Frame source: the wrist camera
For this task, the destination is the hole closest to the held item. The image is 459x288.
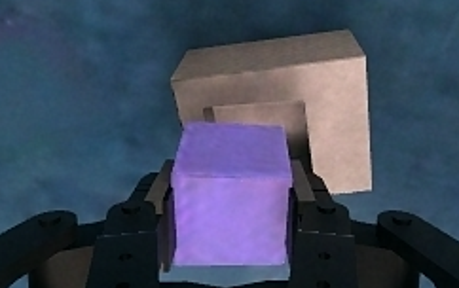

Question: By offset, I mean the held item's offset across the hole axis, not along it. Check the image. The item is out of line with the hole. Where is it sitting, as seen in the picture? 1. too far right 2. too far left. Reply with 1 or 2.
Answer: 2
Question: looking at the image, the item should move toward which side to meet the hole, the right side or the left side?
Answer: the right side
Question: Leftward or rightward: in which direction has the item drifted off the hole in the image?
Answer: Leftward
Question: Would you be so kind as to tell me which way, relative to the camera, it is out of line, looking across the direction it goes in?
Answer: Toward the camera
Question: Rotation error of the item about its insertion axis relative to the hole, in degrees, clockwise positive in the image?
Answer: +10.4
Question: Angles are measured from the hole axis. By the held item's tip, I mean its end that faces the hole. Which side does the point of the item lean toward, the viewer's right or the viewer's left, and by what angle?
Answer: The viewer's left, 3.6°
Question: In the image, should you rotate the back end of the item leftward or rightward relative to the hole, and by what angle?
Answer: Leftward, 3.6°
